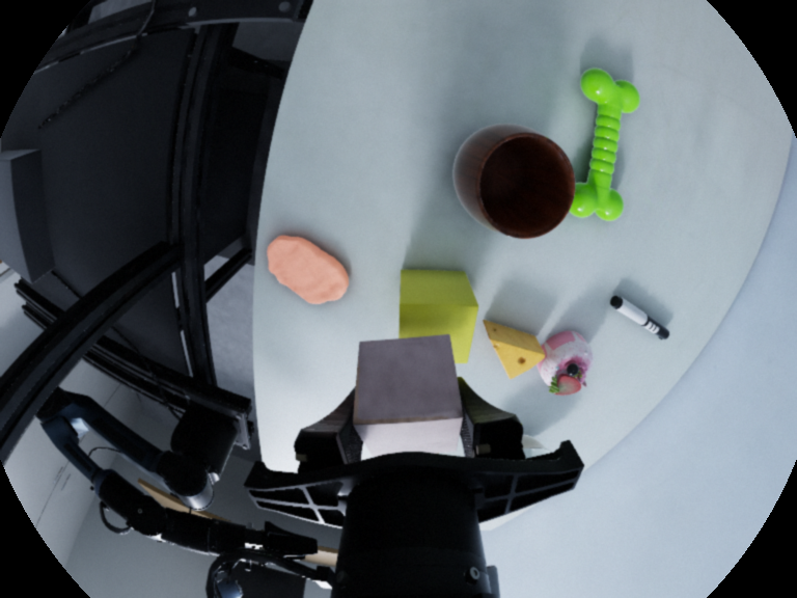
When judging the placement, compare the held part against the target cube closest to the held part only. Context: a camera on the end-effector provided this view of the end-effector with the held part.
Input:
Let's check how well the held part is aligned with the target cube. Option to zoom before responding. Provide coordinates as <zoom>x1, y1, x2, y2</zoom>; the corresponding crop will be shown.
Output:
<zoom>300, 260, 570, 530</zoom>
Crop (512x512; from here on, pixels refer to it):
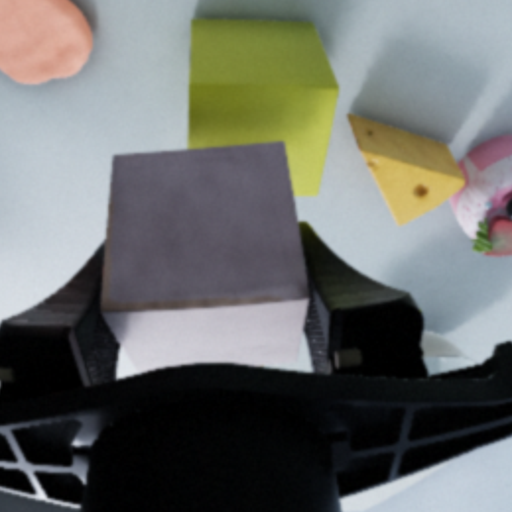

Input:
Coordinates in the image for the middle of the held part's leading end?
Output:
(204, 197)

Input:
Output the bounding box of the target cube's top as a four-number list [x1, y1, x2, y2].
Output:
[186, 83, 341, 197]

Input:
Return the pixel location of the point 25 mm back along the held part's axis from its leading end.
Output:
(207, 253)

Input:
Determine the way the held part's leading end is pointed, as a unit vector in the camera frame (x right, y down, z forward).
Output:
[-0.02, -0.67, 0.74]

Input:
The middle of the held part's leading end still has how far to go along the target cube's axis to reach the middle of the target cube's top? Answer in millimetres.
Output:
26.4 mm

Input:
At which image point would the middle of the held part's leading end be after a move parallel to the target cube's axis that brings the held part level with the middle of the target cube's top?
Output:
(204, 153)

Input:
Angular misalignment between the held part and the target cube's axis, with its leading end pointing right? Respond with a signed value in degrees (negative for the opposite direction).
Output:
-0.9

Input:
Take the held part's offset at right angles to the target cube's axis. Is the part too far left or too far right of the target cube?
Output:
left

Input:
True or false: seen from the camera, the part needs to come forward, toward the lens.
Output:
True

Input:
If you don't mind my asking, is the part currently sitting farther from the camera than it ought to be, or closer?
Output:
farther

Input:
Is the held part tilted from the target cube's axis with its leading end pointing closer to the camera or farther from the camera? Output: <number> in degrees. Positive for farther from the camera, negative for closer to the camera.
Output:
-11.3

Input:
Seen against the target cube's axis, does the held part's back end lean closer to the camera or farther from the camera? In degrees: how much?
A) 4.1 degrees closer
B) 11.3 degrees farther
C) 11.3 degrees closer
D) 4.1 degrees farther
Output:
B

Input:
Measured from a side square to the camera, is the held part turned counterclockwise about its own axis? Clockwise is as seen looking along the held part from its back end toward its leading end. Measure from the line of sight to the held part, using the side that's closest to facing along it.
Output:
Yes

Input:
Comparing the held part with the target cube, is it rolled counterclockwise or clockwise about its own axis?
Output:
Counterclockwise

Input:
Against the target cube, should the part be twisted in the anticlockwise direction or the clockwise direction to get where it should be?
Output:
clockwise
